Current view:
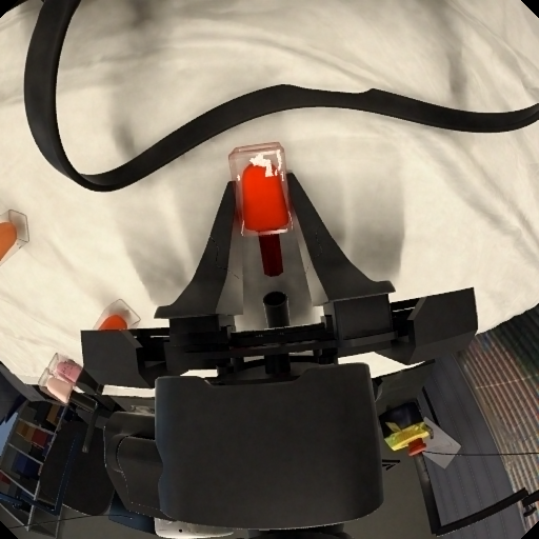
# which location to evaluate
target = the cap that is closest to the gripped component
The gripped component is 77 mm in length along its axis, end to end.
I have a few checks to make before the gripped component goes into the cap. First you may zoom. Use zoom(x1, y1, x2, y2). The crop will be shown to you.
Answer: zoom(220, 200, 350, 330)
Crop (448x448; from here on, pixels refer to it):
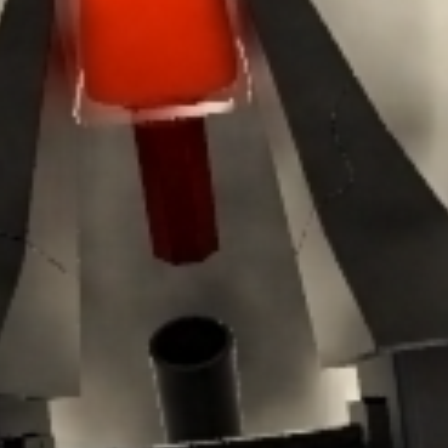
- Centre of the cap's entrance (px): (190, 341)
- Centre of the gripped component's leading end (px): (186, 245)
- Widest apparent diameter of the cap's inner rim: 73 px
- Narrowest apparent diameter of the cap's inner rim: 47 px
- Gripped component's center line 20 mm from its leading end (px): (172, 149)
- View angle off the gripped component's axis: 56°
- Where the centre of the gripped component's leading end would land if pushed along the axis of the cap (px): (199, 333)

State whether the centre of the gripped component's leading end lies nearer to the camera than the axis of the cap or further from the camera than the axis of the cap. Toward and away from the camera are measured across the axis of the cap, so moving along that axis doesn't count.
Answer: Further

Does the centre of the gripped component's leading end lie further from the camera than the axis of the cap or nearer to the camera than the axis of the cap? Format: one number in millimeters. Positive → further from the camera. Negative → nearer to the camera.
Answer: 2.0

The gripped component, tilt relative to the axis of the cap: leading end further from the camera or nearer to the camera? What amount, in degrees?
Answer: Further, 1°
